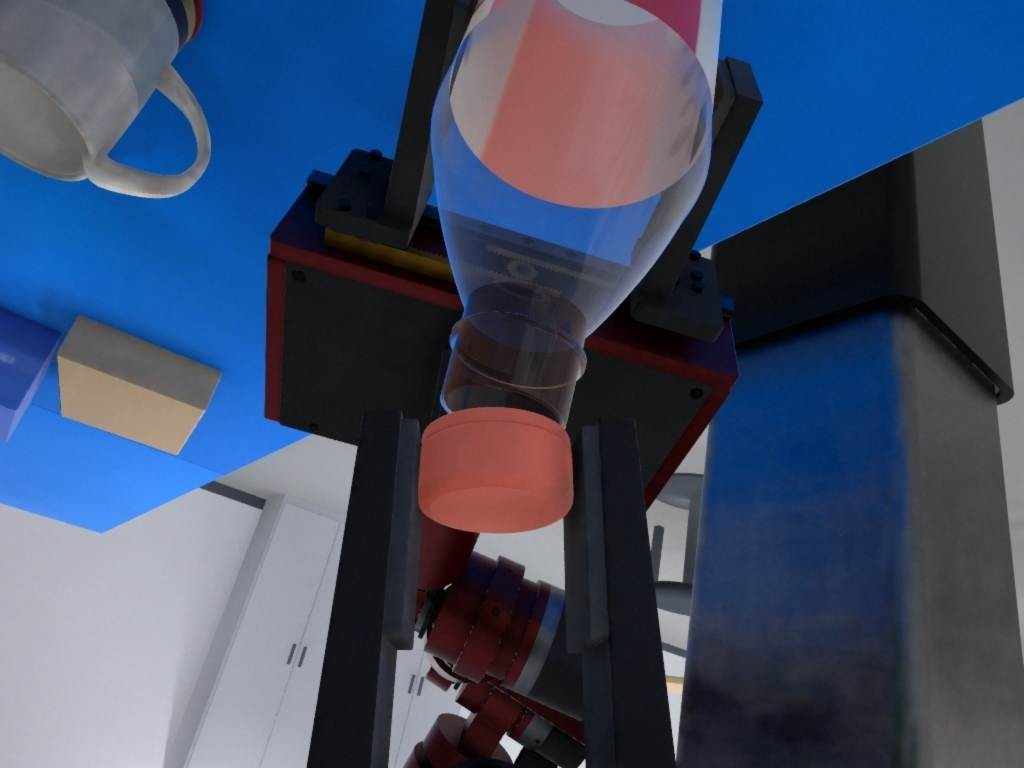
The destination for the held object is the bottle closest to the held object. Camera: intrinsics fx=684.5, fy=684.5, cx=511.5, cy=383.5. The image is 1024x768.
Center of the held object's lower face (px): [496, 440]
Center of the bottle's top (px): [502, 414]
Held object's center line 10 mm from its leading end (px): [495, 487]
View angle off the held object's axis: 64 degrees
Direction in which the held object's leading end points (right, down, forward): [0.01, -0.86, 0.51]
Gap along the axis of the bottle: 3.8 mm
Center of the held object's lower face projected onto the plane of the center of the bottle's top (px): [500, 423]
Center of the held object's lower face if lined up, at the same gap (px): [498, 431]
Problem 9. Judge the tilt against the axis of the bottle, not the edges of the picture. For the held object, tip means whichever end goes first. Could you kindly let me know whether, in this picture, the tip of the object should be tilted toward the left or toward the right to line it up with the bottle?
The tip should be tilted toward the right.
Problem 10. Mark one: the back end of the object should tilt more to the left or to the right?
left
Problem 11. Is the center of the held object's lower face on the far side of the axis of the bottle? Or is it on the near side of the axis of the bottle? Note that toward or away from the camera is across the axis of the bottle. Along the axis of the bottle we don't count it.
Far side
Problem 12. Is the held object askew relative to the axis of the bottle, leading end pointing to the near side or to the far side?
Far side
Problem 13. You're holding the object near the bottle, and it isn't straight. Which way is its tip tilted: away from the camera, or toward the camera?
away
